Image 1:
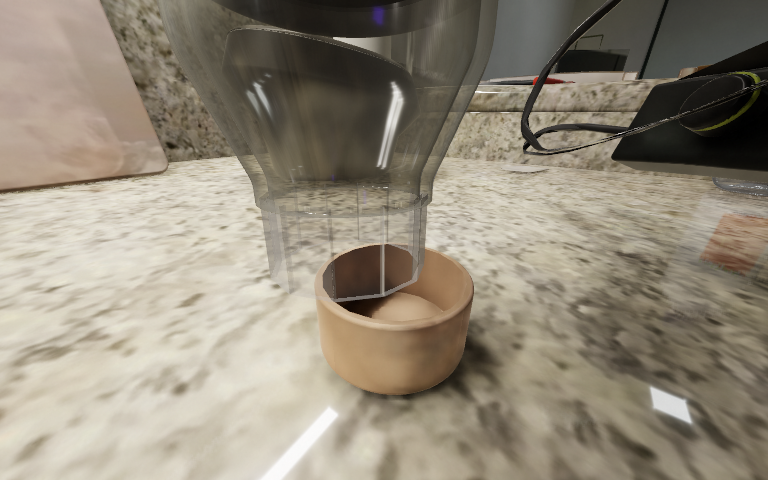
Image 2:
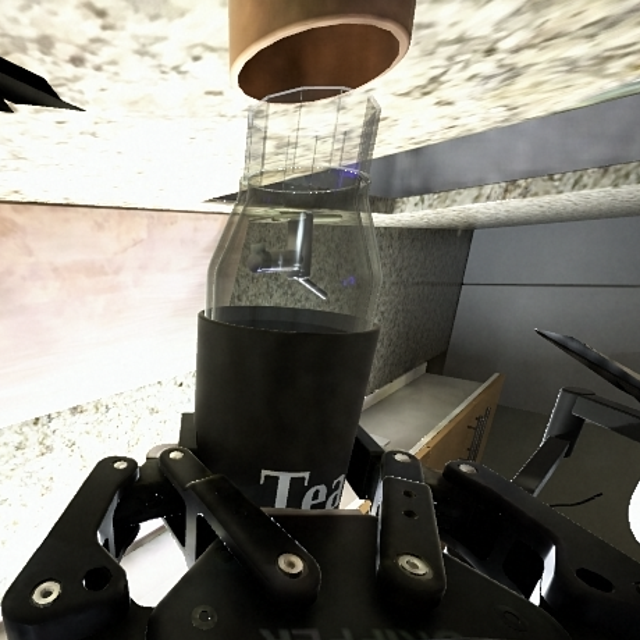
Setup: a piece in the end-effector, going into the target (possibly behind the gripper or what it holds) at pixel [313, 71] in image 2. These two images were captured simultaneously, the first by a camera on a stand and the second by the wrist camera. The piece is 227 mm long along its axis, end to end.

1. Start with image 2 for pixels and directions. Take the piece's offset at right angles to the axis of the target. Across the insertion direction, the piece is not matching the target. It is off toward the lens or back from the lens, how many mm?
Back from the lens, 13.2 mm.

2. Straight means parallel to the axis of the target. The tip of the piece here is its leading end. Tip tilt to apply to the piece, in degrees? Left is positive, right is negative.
+5.1°
